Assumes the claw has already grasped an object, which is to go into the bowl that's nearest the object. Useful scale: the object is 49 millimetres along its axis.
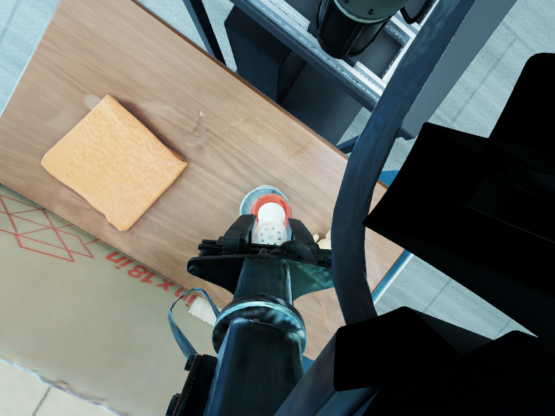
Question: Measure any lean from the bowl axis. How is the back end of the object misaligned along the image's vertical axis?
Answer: Tilted down
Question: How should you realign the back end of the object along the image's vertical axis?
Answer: Tilt it up
